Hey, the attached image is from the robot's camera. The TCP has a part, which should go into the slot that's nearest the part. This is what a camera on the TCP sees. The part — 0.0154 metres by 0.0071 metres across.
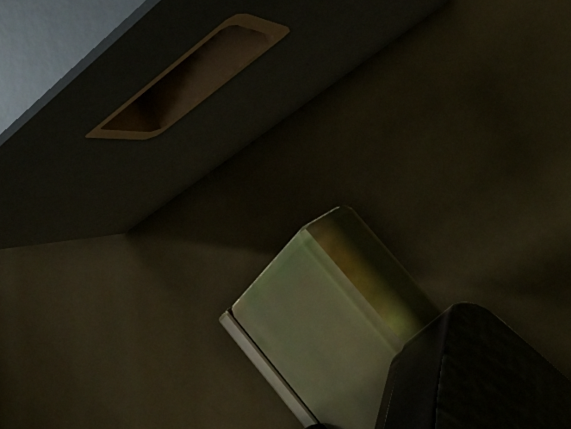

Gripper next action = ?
Swing the part's rear end 13.7 degrees to the left, pivoting on its leading end. Twist it 15.1 degrees clockwise, as seen from its rear end. Shift the part 3.8 mm nearer to the camera. Then push it straight in.
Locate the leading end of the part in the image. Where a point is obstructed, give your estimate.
[279, 260]
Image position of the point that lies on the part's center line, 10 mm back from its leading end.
[352, 347]
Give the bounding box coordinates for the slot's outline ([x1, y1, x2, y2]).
[99, 22, 278, 132]
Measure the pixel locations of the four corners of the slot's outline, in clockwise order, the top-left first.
[99, 129], [227, 22], [278, 37], [157, 132]
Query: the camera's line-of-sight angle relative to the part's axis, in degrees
81.7
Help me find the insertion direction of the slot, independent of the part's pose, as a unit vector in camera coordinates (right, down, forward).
[-0.45, -0.88, 0.16]
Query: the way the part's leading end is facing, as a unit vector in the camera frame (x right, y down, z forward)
[-0.64, -0.75, 0.15]
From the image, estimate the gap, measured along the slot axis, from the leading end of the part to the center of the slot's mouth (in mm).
17.2
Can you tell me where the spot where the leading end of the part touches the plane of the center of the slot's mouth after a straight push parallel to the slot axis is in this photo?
[199, 96]
